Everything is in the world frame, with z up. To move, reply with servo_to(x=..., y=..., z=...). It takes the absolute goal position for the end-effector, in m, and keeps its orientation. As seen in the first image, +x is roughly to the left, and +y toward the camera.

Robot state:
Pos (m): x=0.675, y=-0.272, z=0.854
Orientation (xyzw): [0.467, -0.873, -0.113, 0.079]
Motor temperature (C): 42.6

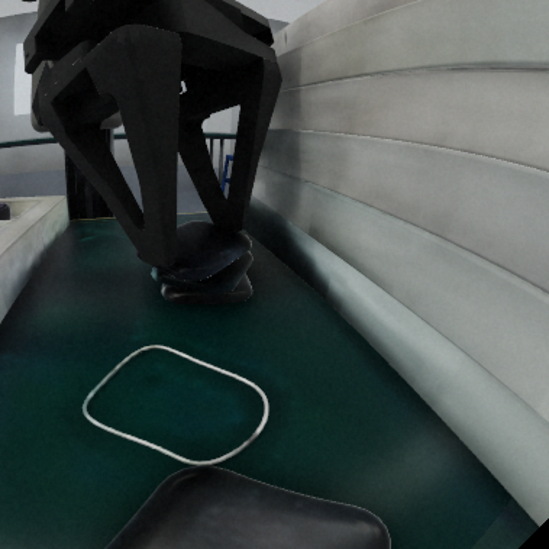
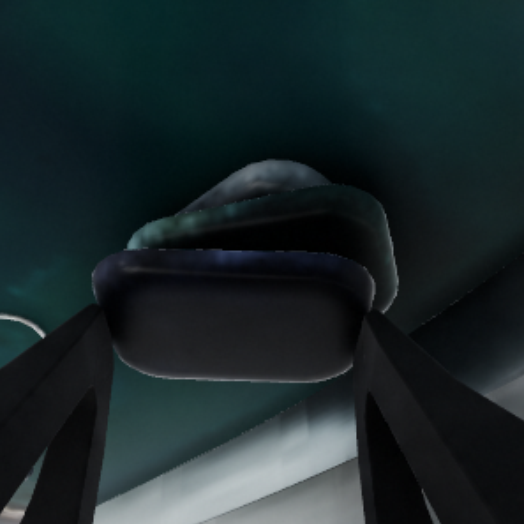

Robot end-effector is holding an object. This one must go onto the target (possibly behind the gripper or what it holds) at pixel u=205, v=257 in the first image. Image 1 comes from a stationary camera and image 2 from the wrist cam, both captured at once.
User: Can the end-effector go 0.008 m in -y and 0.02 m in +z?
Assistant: servo_to(x=0.675, y=-0.280, z=0.874)
